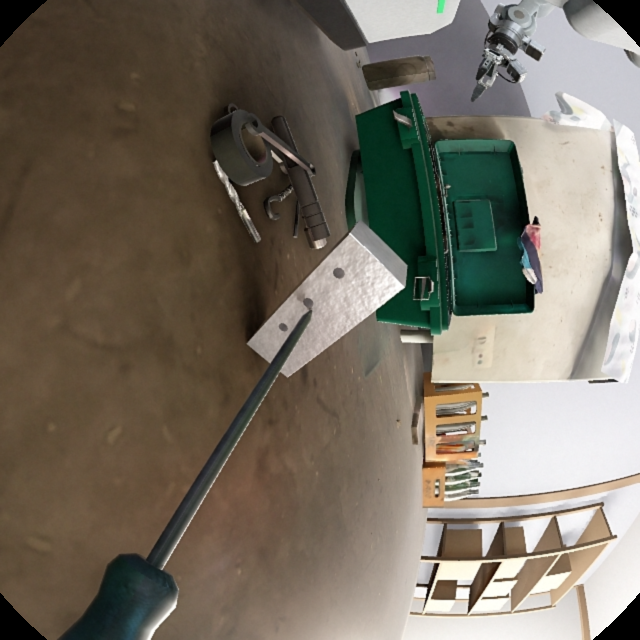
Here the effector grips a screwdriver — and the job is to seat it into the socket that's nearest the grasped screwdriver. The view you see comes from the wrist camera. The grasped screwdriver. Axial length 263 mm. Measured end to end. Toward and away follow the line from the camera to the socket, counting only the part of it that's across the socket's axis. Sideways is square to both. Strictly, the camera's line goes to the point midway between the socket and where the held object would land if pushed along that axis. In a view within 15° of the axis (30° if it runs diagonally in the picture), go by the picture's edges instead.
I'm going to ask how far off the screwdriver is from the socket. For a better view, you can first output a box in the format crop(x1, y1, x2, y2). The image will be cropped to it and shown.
crop(260, 280, 360, 380)
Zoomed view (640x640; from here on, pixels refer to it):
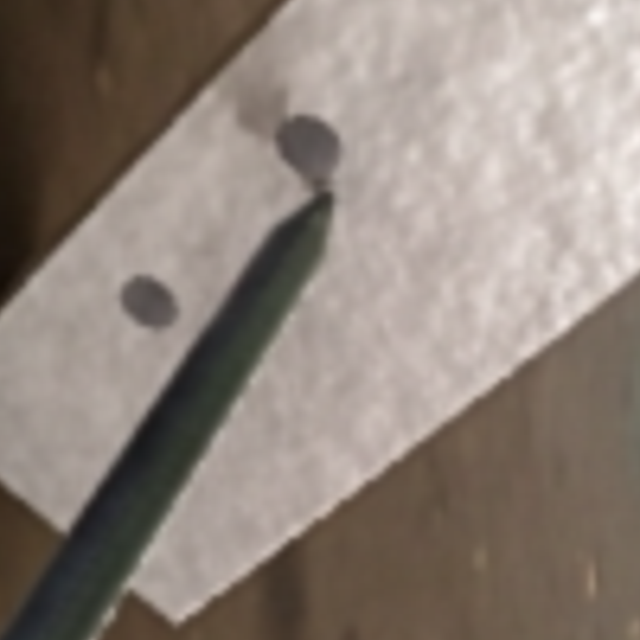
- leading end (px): (326, 199)
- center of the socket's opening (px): (309, 145)
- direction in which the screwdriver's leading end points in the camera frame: [0.31, -0.54, 0.79]
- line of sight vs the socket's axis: 37°
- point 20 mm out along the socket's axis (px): (229, 265)
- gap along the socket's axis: 0.3 mm
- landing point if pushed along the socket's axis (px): (327, 197)
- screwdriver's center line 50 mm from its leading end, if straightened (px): (105, 558)

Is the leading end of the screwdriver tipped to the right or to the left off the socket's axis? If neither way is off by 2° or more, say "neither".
neither

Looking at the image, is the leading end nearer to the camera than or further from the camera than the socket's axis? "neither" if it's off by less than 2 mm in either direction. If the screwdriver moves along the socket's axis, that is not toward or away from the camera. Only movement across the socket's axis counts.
further
